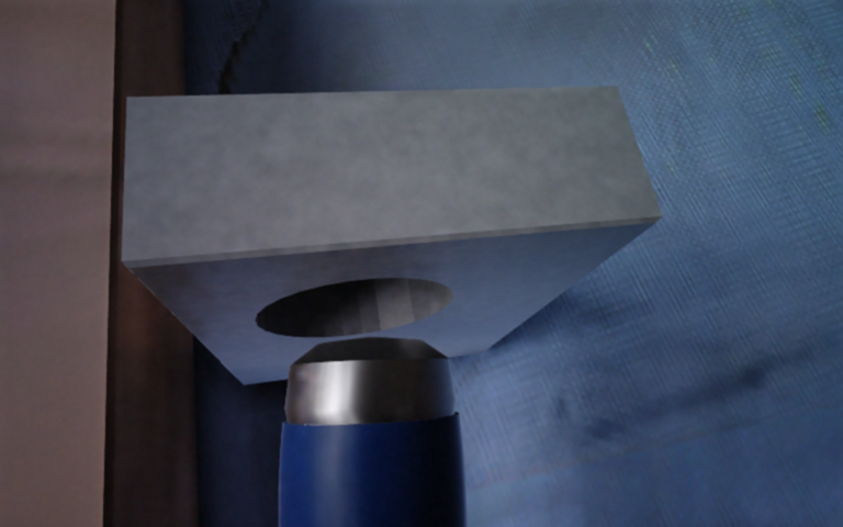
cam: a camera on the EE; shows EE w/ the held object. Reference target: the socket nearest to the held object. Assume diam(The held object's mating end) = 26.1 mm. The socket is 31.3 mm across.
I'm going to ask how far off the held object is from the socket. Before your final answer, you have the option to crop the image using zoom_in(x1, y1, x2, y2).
zoom_in(60, 67, 520, 527)
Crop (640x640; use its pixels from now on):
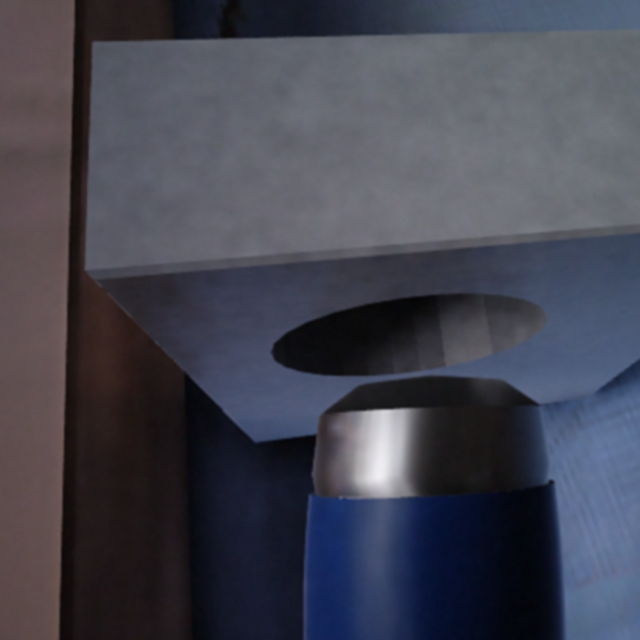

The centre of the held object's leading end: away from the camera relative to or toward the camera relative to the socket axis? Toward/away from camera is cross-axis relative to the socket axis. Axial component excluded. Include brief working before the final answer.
Leading end at x=431, y=375, socket at x=413, y=340
Gap along the axis ≈ 4.6 mm
Pushed straight in, it lands at x=426, y=335
Its miss has a component of 3.6 px toward the camera
Scale that way ≈ 2.34 px/mm
Offset = 3.6 / 2.34 = 1.5 mm
Final answer: Toward

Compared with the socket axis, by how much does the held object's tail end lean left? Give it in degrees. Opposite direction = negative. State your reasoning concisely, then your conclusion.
Leading end at x=431, y=375
20 mm back along its center line: x=435, y=564
If it were straight, that would be at x=456, y=565
The difference has a component of 20.9 px left
At about 9.68 px/mm, that's 20.9 / 9.68 = 2.2 mm
Its tail end leans asin(2.2 / 20) = 6° that way, so its leading end points right
Final answer: 6

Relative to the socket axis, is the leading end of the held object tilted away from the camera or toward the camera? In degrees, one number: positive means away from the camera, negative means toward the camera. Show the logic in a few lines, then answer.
If it were straight, the held object would be seen about 77° from end-on
It's seen about 86° from end-on
Its tail end leans 86 - 77 = 9° away from the camera, so its leading end points toward the camera
Final answer: -9

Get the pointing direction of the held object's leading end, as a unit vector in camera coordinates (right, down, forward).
[-0.04, -0.98, 0.21]

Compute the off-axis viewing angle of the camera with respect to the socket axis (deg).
75°

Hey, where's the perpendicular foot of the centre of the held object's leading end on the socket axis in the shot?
x=418, y=379
